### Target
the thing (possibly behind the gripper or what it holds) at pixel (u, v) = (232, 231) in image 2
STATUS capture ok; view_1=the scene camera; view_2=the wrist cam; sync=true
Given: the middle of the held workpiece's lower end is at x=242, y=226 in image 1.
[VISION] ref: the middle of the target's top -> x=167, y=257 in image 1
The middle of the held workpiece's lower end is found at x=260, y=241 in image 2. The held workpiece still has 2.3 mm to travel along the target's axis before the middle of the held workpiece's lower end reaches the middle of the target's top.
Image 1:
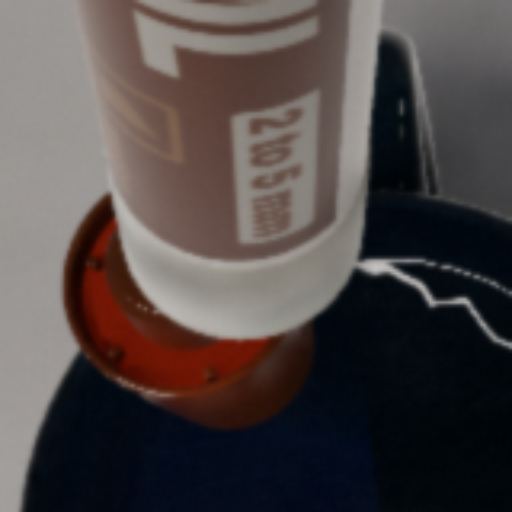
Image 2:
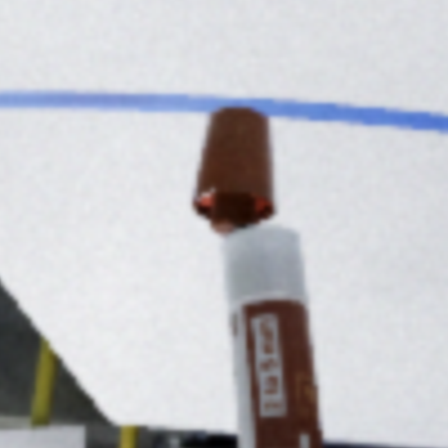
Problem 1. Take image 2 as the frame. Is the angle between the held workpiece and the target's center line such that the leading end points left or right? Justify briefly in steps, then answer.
Leading end at x=260, y=241
30 mm back along its center line: x=274, y=372
If it were straight, that would be at x=252, y=373
The difference has a component of 21.8 px right
At about 4.75 px/mm, that's 21.8 / 4.75 = 4.6 mm
Its rear end leans asin(4.6 / 30) = 9° that way, so its leading end points left
Answer: left
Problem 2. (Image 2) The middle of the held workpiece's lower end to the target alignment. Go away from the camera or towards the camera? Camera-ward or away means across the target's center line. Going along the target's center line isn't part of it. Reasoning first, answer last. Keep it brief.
Image 2: leading end at x=260, y=241, target at x=232, y=231
Image 1: leading end at x=242, y=226, target at x=167, y=257
Let g be the gap along the axis, d the offset away from image 2's camera, and s the offset to the right in image 2
s ≈ 6.2 mm
In image 2 it looks 1.8 mm out along the axis: 0.92 g + 0.39 d - 0.01 s = 1.8
In image 1 it looks -1.4 mm out along the axis: 0.35 g - 0.83 d - 0.44 s = -1.4
Solving: g = 2.3 mm, d = -0.6 mm
Answer: away
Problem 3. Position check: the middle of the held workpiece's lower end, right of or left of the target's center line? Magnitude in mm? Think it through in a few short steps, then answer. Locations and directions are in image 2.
Leading end at x=260, y=241, target at x=232, y=231
Gap along the axis ≈ 2.3 mm
Pushed straight on, it lands at x=261, y=231
Its miss has a component of 28.2 px right
Scale that way ≈ 4.53 px/mm
Offset = 28.2 / 4.53 = 6.2 mm
Answer: right, 6.2 mm
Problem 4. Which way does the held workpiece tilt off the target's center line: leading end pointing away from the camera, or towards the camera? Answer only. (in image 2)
away
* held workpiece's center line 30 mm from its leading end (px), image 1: x=232, y=53
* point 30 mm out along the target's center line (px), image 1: x=66, y=118
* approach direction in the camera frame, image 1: [0.11, 0.33, 0.94]
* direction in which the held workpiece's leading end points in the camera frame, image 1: [-0.04, 0.38, 0.92]
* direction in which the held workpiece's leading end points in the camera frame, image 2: [-0.05, -0.97, 0.22]
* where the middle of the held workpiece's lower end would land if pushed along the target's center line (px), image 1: x=247, y=235
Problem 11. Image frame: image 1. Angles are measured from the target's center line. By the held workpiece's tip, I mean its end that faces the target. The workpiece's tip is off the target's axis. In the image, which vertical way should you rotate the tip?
Up
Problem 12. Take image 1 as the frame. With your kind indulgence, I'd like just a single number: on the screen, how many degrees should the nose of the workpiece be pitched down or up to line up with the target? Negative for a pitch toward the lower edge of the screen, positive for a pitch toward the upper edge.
+3°
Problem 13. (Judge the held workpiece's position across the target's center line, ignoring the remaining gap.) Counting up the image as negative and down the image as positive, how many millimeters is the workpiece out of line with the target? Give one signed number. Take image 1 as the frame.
-1.6 mm
